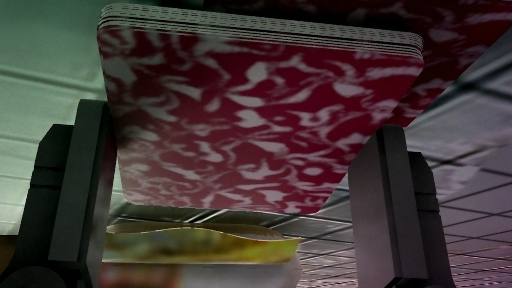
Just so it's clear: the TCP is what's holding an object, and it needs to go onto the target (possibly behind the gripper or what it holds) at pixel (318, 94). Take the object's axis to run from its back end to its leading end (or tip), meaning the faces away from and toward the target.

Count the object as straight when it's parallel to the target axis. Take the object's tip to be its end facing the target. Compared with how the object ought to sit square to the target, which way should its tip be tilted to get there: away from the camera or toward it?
Toward it
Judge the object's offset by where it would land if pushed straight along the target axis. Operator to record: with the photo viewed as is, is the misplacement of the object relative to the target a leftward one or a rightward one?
Leftward
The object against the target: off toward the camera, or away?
away
